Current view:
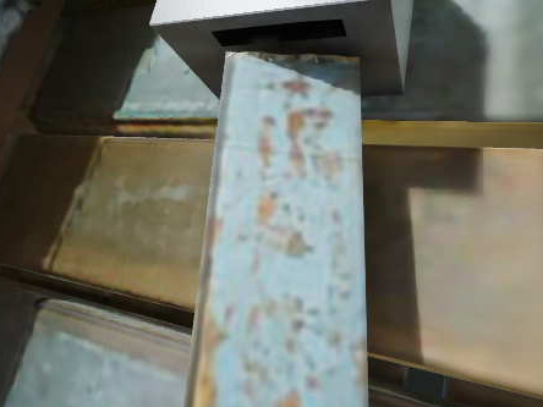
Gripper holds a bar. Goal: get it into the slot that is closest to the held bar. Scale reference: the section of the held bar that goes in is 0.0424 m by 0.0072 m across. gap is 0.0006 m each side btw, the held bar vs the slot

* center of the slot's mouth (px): (275, 33)
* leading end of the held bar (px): (291, 58)
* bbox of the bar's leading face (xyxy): [226, 48, 359, 66]
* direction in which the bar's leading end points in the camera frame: [0.07, -0.93, 0.36]
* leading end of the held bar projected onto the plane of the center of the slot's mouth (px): (294, 47)
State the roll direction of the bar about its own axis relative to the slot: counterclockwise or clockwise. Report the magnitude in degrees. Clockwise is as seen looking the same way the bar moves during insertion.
20 degrees clockwise
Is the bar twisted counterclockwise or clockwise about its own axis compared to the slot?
clockwise
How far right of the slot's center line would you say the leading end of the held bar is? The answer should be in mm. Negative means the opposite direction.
6.7
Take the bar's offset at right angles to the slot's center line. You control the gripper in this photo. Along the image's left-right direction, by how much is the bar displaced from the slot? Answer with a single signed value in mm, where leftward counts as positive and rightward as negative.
-6.7 mm
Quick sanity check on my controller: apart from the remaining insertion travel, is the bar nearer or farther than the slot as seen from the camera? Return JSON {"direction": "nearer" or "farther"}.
{"direction": "farther"}
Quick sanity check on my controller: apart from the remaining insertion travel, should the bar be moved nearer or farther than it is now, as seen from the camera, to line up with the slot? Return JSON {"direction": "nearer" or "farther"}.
{"direction": "nearer"}
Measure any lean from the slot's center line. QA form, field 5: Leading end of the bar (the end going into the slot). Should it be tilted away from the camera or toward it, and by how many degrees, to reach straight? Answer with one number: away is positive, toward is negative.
-5°
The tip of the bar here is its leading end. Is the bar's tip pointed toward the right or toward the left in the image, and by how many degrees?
Toward the left, 7°
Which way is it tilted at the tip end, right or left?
left
